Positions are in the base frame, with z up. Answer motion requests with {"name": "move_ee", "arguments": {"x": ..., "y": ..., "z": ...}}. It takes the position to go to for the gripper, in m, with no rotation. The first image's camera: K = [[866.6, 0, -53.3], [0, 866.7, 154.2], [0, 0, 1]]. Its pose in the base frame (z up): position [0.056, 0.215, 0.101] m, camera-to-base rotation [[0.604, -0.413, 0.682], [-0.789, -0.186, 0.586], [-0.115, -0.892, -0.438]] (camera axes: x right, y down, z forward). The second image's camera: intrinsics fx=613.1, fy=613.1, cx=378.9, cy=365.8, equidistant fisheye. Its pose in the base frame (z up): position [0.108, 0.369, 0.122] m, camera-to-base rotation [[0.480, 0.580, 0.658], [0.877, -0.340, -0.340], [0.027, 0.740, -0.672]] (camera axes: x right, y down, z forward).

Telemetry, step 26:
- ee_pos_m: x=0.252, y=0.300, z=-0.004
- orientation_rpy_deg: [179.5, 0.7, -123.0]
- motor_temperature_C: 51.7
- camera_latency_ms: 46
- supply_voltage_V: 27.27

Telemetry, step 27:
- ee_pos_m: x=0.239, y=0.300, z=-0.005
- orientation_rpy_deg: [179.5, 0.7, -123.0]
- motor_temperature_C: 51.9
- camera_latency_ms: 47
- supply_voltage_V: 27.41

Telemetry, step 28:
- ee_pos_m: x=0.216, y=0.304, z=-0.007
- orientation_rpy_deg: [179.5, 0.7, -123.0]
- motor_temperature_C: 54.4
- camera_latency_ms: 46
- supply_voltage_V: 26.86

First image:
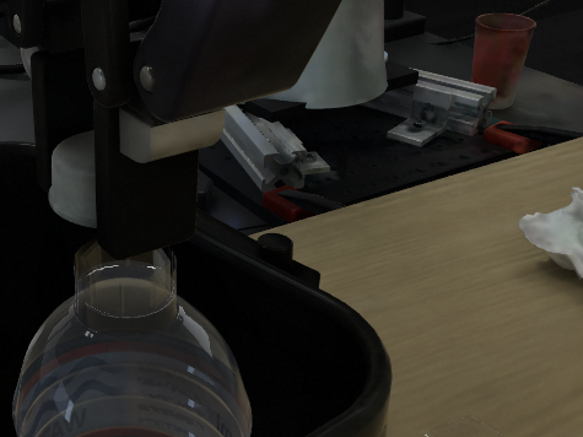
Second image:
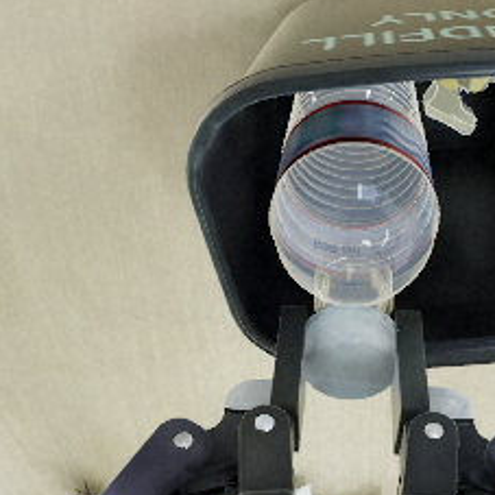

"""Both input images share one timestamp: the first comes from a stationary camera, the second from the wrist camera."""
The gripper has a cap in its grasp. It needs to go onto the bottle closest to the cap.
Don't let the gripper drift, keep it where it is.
{"name": "move_ee", "arguments": {"x": 0.216, "y": 0.304, "z": -0.007}}
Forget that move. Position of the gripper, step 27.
x=0.239, y=0.300, z=-0.005
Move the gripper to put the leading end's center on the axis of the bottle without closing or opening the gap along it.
{"name": "move_ee", "arguments": {"x": 0.220, "y": 0.303, "z": -0.007}}
